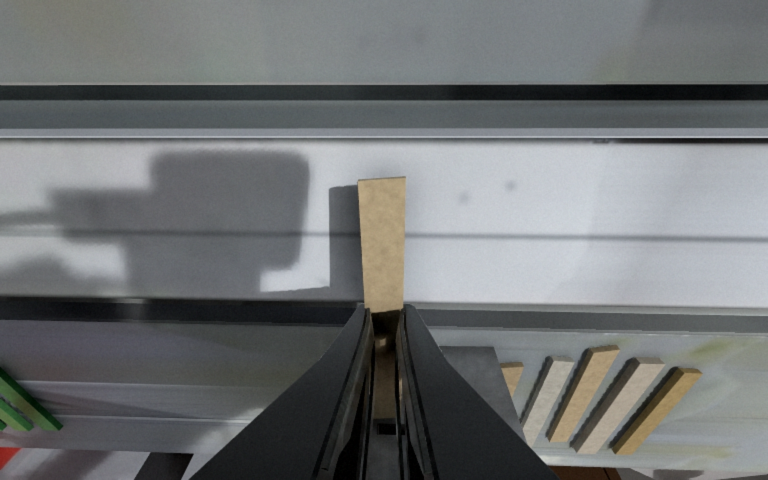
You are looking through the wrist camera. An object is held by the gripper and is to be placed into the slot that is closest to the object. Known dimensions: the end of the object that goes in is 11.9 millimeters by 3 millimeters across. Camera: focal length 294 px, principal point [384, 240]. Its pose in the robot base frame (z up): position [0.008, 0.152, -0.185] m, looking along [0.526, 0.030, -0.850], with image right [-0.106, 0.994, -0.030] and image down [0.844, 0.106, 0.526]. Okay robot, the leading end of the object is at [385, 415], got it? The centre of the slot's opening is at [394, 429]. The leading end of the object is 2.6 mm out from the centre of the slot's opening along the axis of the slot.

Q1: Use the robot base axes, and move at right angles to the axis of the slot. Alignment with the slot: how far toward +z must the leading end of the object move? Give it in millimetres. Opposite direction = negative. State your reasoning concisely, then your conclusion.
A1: Move to the right ≈ 3.3 mm, along [-0.12, 0.99, -0.02]
Move away from the viewer ≈ -3.6 mm, along [0.00, -0.02, -1.00]
z: 3.3 × -0.02 + -3.6 × -1.0 = 3.5 mm
Final answer: 3.5

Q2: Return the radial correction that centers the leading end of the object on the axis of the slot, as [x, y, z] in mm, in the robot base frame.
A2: [-0.4, 3.4, 3.6]

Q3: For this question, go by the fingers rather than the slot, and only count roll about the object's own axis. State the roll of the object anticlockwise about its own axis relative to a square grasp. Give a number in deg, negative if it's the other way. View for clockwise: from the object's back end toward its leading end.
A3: -1

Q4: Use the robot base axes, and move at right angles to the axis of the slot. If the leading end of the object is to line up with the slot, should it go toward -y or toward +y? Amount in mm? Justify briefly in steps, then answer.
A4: Move to the right ≈ 3.3 mm, along [-0.12, 0.99, -0.02]
Move away from the viewer ≈ -3.6 mm, along [0.00, -0.02, -1.00]
y: 3.3 × 0.99 + -3.6 × -0.02 = 3.3 mm
Final answer: 3.3 mm +y

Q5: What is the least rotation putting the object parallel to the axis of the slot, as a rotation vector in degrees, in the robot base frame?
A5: [-1, 10, -1]

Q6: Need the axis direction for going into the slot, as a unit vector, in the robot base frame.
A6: [0.99, 0.12, 0.00]

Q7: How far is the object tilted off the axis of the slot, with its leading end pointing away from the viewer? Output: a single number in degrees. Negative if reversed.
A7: -10

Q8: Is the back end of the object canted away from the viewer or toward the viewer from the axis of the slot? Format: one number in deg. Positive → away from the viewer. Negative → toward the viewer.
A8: 10

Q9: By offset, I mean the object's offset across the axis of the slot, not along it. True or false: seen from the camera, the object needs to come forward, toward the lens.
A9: True
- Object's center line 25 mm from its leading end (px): [384, 365]
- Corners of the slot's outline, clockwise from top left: [378, 423], [411, 424], [411, 434], [378, 434]
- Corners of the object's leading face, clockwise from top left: [371, 411], [400, 412], [401, 419], [370, 419]
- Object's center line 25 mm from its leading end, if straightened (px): [384, 376]
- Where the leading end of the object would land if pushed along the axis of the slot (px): [386, 419]
